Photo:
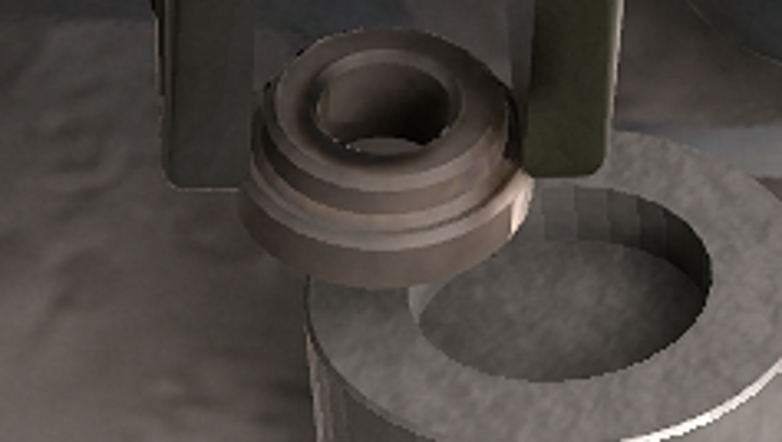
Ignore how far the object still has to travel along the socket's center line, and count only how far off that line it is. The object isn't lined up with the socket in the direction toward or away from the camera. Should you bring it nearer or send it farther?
Nearer
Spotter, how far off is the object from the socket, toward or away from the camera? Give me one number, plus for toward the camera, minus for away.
-3 mm
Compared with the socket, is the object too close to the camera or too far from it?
Too far
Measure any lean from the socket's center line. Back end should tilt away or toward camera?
away
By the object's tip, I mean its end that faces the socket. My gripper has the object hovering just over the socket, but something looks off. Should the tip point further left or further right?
Further right.
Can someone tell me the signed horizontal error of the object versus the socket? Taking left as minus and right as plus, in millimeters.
-14 mm
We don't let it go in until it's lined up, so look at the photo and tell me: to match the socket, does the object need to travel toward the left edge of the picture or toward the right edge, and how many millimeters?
Toward the right edge, 14 mm
